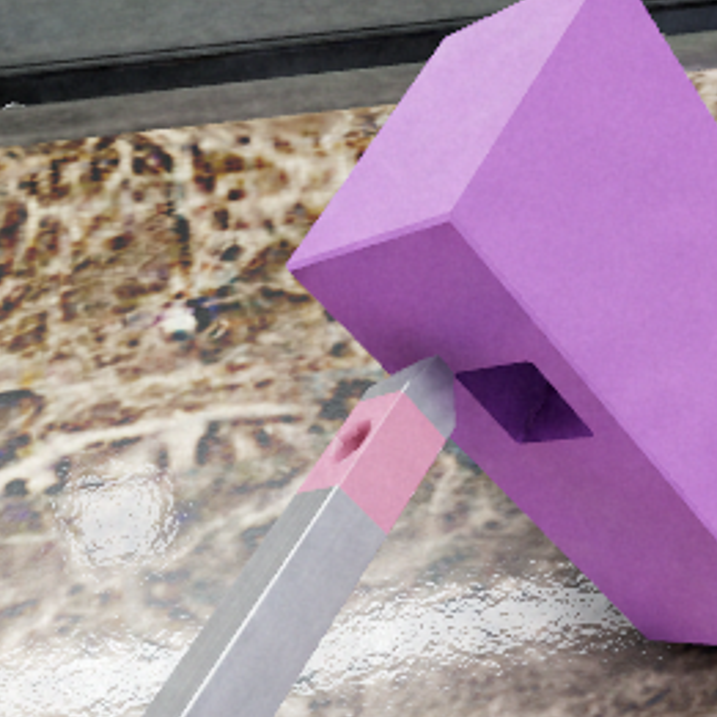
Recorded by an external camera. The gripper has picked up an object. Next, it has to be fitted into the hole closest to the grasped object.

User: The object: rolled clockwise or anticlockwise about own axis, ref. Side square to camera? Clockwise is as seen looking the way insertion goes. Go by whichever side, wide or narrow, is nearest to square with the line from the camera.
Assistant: Clockwise

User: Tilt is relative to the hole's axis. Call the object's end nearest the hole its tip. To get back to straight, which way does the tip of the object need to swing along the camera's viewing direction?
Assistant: Toward the camera

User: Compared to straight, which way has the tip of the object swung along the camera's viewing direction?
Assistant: Away from the camera

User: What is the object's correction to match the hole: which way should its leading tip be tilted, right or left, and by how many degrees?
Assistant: Left, 2 degrees

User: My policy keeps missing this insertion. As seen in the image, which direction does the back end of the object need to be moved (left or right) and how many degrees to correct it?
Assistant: Right, 2 degrees

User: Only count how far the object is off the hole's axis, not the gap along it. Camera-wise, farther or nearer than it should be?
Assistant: Nearer

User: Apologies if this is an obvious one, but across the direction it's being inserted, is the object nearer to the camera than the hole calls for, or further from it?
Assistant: nearer

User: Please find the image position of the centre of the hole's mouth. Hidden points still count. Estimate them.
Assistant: (523, 404)

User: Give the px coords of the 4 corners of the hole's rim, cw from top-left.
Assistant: (451, 373), (530, 360), (596, 436), (517, 444)

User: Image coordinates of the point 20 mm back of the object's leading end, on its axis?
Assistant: (340, 514)

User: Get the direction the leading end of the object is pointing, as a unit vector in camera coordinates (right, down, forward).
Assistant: [0.42, -0.76, 0.50]

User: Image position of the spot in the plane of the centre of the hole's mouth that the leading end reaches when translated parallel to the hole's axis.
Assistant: (449, 348)
